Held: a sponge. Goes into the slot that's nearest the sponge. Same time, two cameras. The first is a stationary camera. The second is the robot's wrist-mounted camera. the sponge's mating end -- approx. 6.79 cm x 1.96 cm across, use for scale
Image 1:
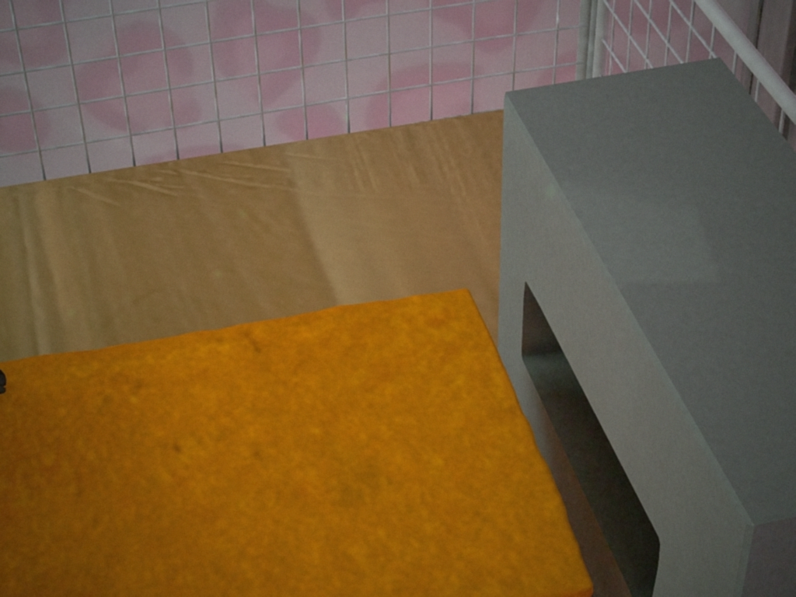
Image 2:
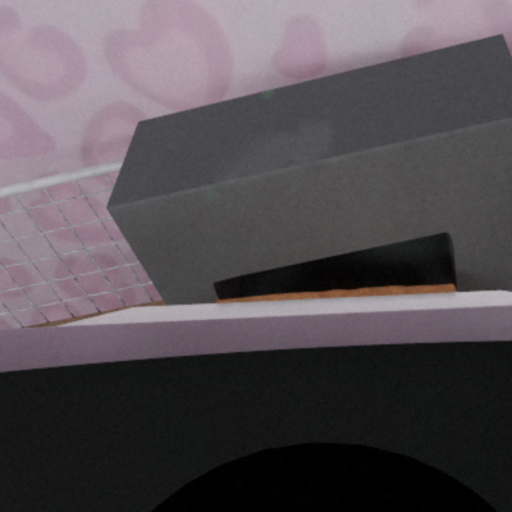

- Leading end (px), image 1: (528, 451)
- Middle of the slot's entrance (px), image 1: (582, 441)
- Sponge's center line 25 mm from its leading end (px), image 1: (397, 476)
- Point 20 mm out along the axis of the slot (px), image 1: (478, 463)
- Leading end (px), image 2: (336, 310)
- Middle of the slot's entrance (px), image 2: (337, 285)
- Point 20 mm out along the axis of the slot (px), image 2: (337, 335)
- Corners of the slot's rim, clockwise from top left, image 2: (208, 280), (449, 231), (461, 289), (237, 332)
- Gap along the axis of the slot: 10 mm
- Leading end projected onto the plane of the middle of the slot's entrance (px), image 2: (336, 285)
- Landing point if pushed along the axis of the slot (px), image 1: (582, 440)
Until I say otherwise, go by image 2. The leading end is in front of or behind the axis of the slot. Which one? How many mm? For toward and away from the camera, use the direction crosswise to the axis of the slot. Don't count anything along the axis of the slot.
0 mm
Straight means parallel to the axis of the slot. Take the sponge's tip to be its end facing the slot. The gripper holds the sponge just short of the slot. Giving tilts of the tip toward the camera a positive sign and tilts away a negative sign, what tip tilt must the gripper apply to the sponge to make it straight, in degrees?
+4°
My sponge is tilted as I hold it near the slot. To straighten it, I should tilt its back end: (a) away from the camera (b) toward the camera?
a
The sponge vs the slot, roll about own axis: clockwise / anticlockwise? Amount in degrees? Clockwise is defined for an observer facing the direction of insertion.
12° clockwise
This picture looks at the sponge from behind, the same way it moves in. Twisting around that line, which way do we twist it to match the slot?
Counterclockwise.
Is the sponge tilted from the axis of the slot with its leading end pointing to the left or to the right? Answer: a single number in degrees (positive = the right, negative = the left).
-1
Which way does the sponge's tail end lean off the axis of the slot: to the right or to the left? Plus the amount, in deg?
1° right
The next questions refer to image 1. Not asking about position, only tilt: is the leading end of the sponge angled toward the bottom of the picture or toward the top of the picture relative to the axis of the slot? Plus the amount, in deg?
1° down
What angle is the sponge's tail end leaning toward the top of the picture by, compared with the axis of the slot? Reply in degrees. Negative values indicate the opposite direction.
1
